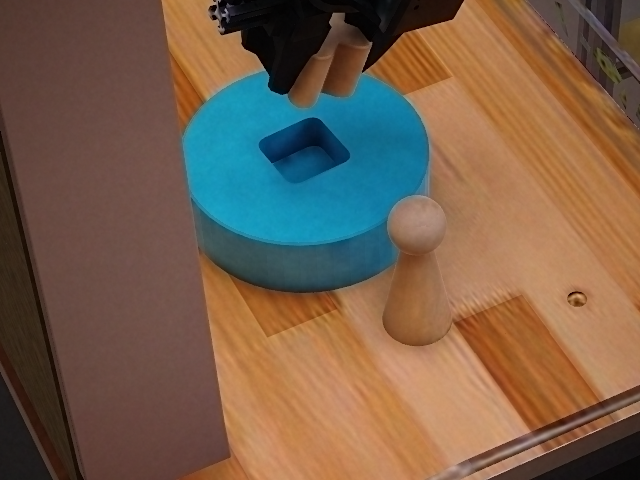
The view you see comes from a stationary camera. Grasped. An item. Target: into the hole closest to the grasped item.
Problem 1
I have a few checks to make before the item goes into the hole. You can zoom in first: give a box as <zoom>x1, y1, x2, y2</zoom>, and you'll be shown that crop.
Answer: <zoom>190, 30, 420, 260</zoom>
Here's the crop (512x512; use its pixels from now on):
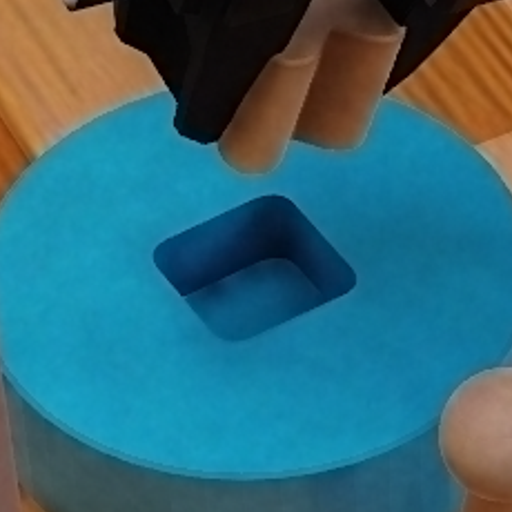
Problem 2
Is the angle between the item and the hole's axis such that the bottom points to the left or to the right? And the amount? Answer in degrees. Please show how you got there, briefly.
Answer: Bottom at (262, 105)
10 mm back along its center line: (278, 60)
If it were straight, that would be at (259, 58)
The difference has a component of 18.8 px to the right
At about 6.45 px/mm, that's 18.8 / 6.45 = 2.9 mm
Its tail end leans asin(2.9 / 10) = 17° that way, so its bottom points to the left
So: 17° left
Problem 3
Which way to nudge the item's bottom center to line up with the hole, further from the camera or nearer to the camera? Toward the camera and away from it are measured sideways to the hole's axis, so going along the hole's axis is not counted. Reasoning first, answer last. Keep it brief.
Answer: Bottom at (262, 105), hole at (253, 267)
Gap along the axis ≈ 38.5 mm
Pushed straight in, it lands at (272, 275)
Its miss has a component of 9.1 px nearer to the camera
Scale that way ≈ 4.41 px/mm
Offset = 9.1 / 4.41 = 2.1 mm
So: further
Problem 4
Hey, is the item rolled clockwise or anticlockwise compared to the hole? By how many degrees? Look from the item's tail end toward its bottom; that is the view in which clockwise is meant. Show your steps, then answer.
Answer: Across its bottom, its midline runs from (218, 48) to (307, 163)
Matched to the hole, that would run from (220, 47) to (305, 163)
So it's rolled about 2° anticlockwise
So: 2° anticlockwise
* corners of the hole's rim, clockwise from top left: (142, 250), (279, 186), (366, 284), (227, 350)
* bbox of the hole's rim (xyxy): [142, 186, 366, 350]
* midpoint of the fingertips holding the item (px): (257, 68)
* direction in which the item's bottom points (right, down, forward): [-0.25, 0.64, 0.73]
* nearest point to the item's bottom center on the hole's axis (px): (242, 97)
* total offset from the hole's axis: 3.7 mm
